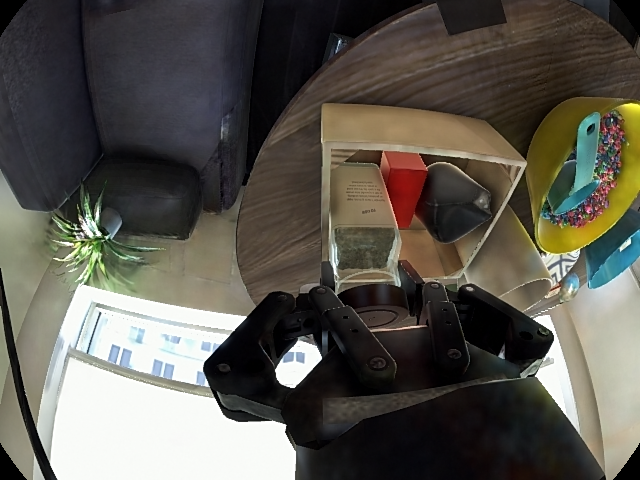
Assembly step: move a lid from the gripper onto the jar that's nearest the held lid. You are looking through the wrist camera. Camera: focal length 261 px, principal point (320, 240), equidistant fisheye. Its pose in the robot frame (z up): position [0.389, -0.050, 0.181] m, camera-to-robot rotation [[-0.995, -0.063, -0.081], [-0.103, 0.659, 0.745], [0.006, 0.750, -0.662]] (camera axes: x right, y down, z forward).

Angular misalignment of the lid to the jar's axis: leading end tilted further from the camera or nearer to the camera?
nearer

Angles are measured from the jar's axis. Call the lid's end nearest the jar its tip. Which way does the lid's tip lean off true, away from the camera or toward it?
Toward

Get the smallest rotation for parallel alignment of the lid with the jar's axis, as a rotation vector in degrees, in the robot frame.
[4, 1, 0]

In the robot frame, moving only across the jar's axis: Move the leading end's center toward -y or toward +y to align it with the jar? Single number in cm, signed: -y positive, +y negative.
0.9

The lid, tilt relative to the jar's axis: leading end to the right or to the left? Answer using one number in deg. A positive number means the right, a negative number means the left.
1

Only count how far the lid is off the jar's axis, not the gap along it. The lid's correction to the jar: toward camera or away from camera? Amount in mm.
Toward camera, 9 mm.

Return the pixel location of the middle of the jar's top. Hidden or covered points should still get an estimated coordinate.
(367, 289)

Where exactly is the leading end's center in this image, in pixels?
(369, 300)

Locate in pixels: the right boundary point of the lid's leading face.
(406, 295)

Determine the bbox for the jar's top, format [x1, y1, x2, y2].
[335, 270, 400, 304]

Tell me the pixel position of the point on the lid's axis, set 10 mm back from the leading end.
(371, 315)

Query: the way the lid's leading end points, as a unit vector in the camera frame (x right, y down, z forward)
[-0.01, -0.80, 0.60]

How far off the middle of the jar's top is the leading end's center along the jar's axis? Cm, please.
0.2 cm

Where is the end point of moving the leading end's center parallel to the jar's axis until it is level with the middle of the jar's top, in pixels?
(369, 296)
